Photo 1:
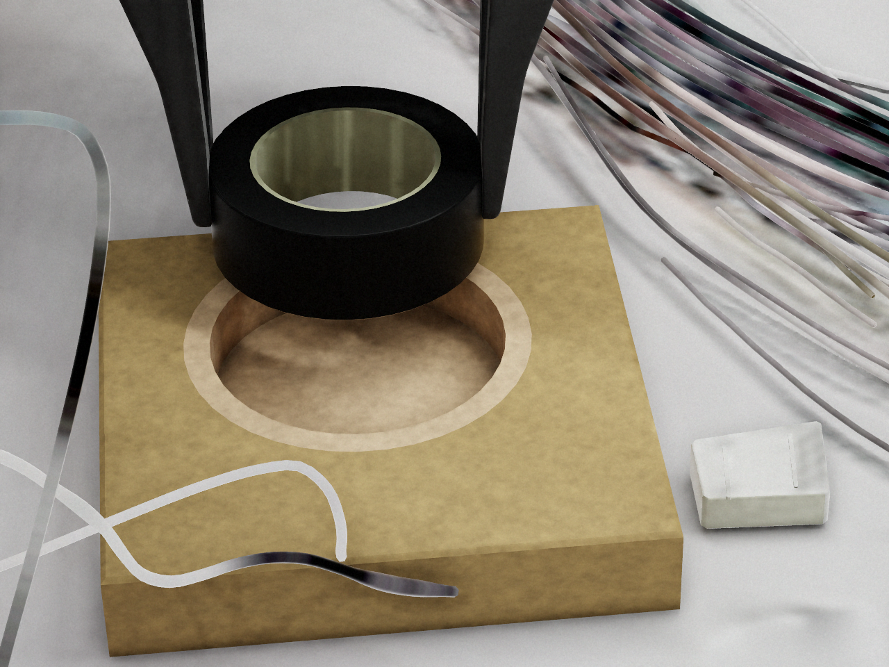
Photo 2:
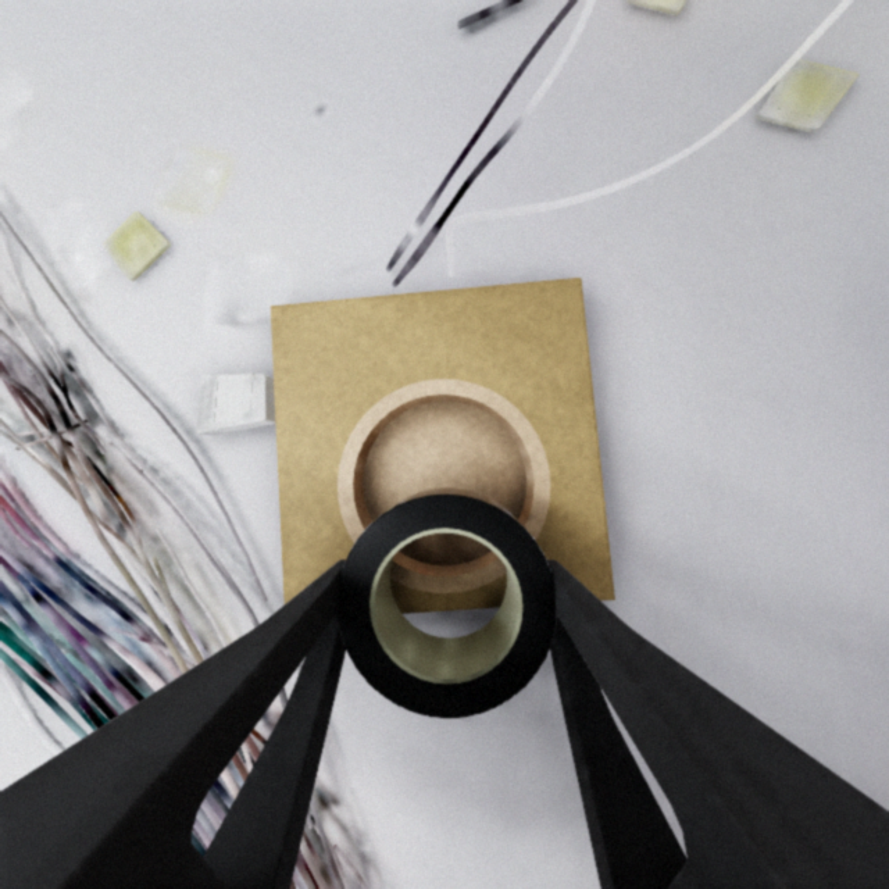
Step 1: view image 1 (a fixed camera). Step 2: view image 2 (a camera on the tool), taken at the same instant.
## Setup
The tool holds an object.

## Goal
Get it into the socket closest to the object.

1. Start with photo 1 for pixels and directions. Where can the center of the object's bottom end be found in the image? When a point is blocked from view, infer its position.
(348, 241)

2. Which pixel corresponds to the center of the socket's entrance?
(357, 338)

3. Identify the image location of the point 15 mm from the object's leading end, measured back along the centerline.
(346, 181)

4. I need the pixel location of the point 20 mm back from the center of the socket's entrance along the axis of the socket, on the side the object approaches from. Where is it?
(354, 259)

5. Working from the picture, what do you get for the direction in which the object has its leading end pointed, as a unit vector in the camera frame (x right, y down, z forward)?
[0.01, 0.80, 0.60]

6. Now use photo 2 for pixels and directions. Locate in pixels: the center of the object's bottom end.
(448, 577)

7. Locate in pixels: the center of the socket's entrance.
(442, 484)

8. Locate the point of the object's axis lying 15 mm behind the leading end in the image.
(446, 596)

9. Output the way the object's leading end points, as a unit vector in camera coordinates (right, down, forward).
[0.04, 0.04, 1.00]

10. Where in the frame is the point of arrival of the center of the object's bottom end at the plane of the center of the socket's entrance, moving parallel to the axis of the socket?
(448, 574)

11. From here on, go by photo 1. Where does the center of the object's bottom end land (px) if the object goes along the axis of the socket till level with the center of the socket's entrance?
(349, 253)

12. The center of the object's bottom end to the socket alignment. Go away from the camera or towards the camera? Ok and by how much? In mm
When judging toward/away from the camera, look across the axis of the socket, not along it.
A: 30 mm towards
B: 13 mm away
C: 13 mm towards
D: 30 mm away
A

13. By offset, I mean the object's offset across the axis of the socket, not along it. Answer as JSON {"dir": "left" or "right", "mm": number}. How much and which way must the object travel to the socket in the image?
{"dir": "right", "mm": 1}

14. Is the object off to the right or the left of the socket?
It's off to the left.

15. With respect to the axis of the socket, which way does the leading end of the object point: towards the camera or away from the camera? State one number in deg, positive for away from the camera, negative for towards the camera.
-1

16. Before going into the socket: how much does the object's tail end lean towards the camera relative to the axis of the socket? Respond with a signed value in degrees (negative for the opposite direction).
-1

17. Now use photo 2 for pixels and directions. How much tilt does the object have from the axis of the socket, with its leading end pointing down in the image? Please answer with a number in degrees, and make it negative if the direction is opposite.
-1
